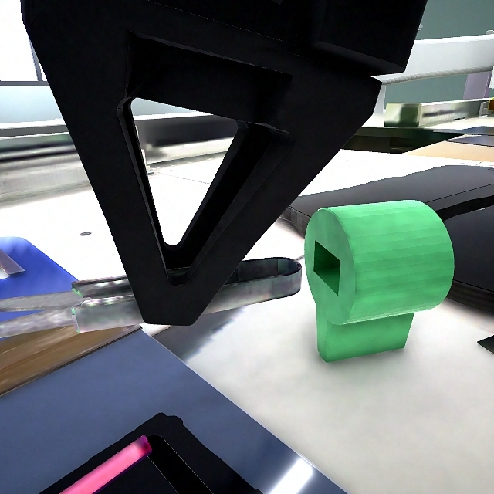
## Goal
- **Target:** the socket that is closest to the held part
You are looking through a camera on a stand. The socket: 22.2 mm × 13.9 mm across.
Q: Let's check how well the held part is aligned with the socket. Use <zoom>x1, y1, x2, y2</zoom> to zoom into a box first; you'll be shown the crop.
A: <zoom>180, 100, 430, 350</zoom>
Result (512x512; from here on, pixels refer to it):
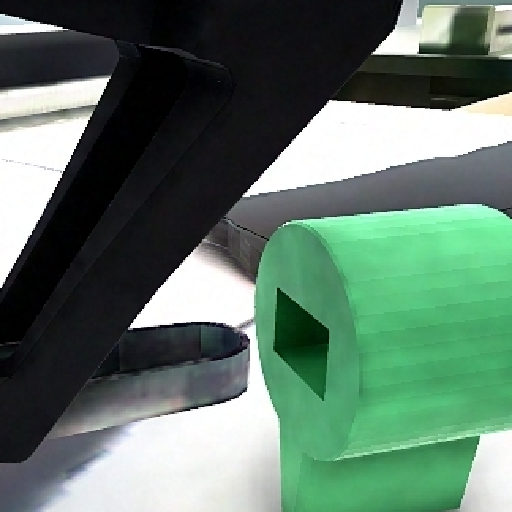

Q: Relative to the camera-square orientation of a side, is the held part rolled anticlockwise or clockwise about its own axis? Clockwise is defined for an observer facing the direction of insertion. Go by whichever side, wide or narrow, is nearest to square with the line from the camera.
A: clockwise

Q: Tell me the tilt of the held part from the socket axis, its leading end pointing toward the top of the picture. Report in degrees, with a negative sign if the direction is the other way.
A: 0

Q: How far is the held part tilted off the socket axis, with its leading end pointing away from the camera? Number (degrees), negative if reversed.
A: 0

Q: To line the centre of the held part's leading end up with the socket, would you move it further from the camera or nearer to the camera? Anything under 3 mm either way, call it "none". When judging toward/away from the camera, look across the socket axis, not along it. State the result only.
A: further

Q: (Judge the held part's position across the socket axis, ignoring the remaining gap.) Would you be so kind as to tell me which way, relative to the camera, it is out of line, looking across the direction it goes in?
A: Toward the camera

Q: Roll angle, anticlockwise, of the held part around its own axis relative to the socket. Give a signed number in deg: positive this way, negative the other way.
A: 0
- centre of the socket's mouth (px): (299, 341)
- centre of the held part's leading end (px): (246, 354)
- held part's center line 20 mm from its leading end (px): (130, 370)
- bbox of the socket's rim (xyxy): [273, 286, 329, 401]
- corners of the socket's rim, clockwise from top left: (276, 286), (329, 330), (324, 401), (273, 350)
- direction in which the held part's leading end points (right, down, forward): [0.97, -0.12, 0.21]
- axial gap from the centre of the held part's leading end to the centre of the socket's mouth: 15.3 mm
